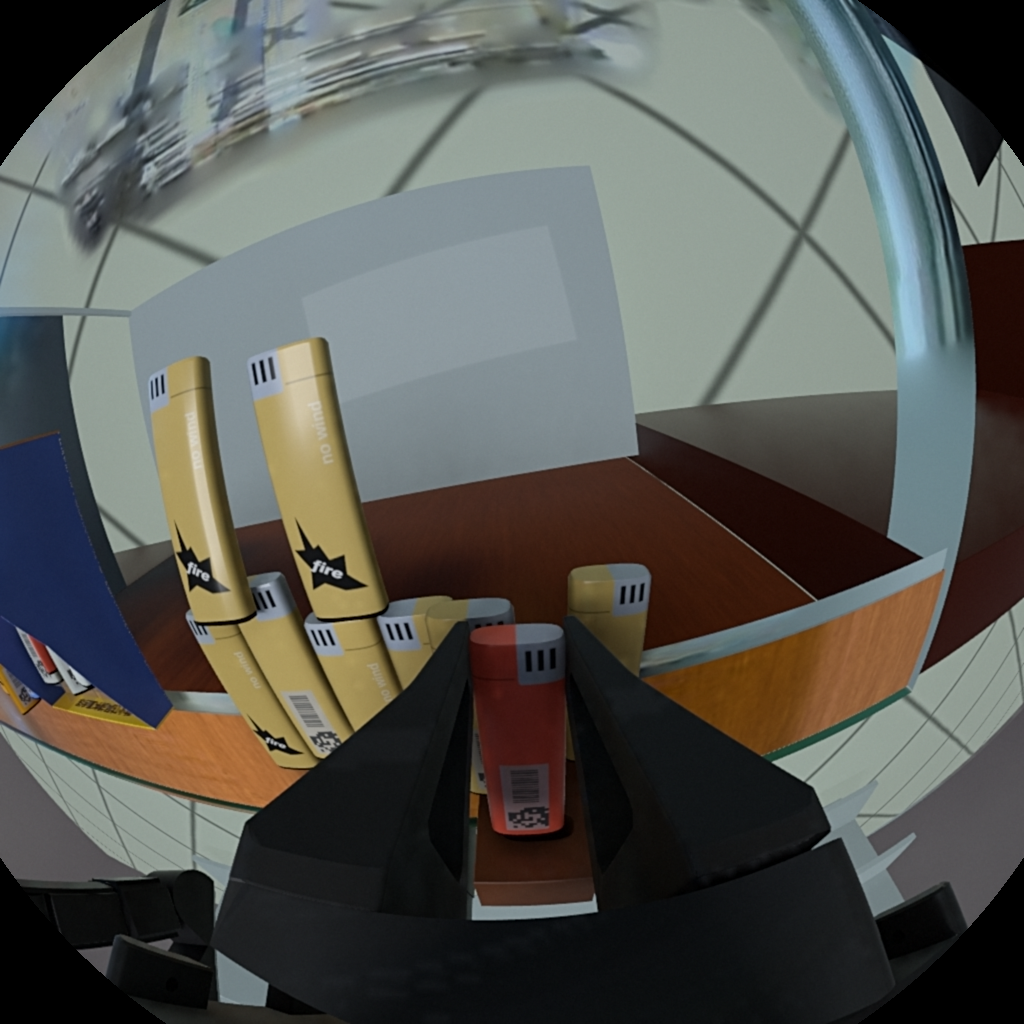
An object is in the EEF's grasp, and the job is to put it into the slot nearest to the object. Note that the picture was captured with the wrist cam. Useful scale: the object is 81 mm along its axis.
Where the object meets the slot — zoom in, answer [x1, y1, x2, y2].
[370, 600, 640, 870]
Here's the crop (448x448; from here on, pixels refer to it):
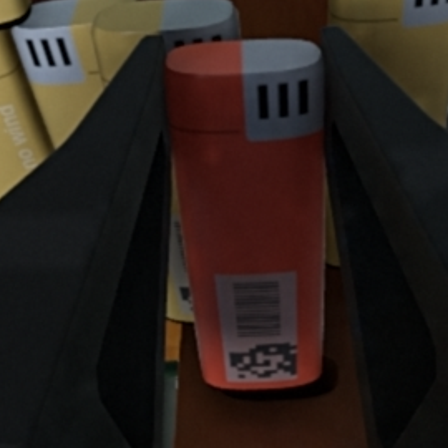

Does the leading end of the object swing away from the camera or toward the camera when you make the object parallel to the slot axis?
away

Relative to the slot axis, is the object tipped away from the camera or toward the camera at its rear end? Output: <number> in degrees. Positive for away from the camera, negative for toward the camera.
6

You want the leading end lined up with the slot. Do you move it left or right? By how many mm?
3.4 mm right

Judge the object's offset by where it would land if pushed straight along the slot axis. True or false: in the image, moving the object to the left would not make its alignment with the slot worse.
False
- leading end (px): [262, 373]
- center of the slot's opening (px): [278, 377]
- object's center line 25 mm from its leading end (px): [257, 301]
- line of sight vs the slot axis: 29°
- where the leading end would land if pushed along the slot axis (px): [262, 378]
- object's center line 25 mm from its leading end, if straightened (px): [258, 311]
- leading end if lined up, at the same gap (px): [278, 371]
